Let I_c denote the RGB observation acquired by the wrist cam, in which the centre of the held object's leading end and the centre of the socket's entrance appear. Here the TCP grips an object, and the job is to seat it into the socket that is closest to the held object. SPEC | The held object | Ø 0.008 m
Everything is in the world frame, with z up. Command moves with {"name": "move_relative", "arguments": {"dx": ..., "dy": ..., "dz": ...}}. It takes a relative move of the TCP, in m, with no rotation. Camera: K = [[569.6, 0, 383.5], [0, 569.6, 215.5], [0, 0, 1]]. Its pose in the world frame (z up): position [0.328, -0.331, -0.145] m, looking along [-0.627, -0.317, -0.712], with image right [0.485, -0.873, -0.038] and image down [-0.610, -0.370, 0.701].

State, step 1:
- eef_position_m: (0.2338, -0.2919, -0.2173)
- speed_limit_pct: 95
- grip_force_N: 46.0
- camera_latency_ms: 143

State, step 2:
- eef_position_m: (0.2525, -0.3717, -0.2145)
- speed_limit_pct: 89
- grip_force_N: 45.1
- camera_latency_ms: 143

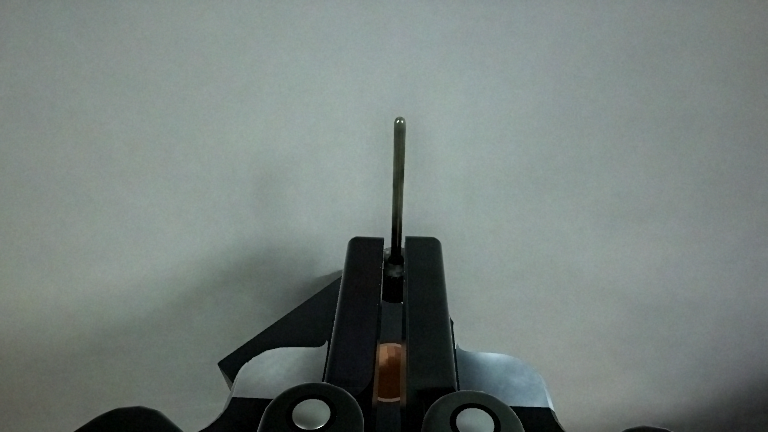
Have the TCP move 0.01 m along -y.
{"name": "move_relative", "arguments": {"dx": 0.0000, "dy": -0.0100, "dz": 0.0000}}
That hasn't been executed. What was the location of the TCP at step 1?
(0.2338, -0.2919, -0.2173)
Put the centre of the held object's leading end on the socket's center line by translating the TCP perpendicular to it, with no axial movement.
{"name": "move_relative", "arguments": {"dx": -0.0008, "dy": 0.0013, "dz": 0.0081}}
